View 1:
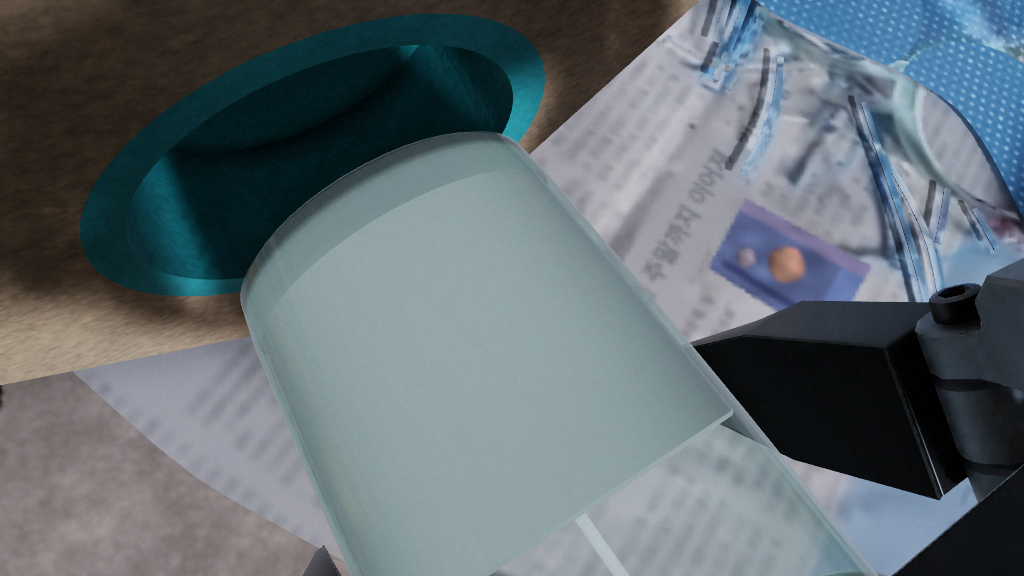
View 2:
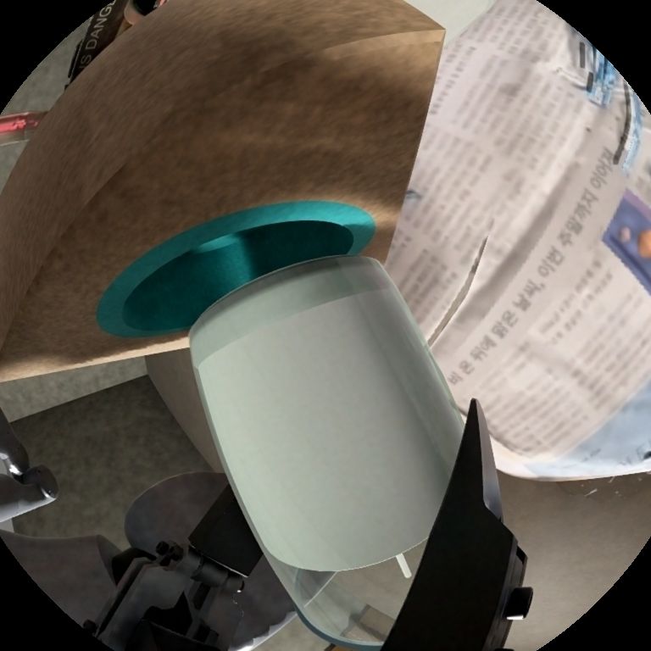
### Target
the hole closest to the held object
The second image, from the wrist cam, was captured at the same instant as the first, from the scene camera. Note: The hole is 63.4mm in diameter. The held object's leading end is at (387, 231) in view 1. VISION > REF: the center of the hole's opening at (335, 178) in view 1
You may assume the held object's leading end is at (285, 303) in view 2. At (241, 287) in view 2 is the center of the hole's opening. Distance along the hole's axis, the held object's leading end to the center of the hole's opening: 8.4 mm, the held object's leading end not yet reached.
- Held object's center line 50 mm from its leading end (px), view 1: (546, 491)
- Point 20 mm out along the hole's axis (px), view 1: (387, 287)
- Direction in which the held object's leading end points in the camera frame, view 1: [-0.53, -0.81, 0.26]
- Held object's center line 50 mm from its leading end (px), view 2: (357, 476)
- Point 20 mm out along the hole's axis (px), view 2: (267, 358)
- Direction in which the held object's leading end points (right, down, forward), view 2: [-0.38, -0.92, 0.12]
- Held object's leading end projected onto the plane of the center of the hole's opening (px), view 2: (274, 275)
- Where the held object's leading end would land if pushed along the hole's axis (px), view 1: (366, 189)

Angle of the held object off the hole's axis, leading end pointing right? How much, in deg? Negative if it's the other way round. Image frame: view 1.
-5.1

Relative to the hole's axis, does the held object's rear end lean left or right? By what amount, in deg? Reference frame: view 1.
Right, 5.1°

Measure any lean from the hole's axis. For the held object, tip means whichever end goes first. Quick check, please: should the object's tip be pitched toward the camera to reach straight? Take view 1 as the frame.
Yes

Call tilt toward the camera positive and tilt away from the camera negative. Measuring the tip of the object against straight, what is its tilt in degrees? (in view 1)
-2.6°

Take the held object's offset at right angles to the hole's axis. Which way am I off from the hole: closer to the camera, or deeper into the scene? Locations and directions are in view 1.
Deeper into the scene.

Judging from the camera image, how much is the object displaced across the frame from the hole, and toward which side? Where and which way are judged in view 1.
3.9 mm toward the right

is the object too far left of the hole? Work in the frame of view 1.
no

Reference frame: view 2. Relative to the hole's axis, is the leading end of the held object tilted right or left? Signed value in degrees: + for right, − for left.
0.1
